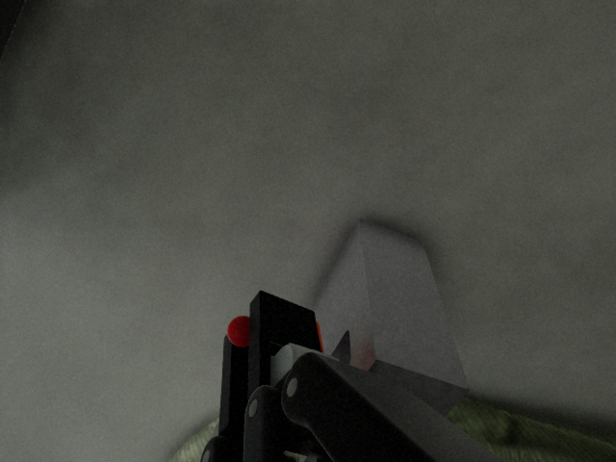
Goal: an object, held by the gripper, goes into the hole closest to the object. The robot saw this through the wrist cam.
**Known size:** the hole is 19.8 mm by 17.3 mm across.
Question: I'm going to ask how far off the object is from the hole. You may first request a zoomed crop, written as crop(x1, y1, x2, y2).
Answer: crop(150, 222, 390, 462)
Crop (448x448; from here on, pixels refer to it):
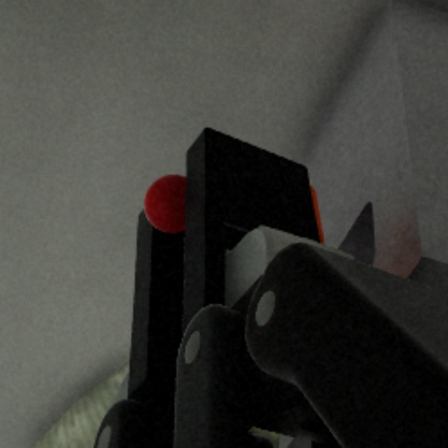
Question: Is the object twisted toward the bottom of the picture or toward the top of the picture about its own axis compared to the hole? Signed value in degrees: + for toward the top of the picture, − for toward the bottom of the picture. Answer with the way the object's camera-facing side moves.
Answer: 0
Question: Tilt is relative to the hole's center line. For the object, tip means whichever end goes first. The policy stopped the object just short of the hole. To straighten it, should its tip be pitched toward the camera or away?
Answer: Its tip should be pitched toward the camera.
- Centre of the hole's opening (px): [351, 261]
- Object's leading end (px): [298, 245]
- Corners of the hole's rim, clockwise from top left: [371, 194], [376, 263], [330, 330], [330, 260]
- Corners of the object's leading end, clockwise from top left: [320, 183], [331, 249], [276, 308], [269, 241]
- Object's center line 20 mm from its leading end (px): [203, 213]
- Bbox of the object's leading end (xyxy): [269, 183, 331, 308]
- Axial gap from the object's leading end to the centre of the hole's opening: 11.7 mm
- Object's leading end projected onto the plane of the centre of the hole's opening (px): [356, 263]
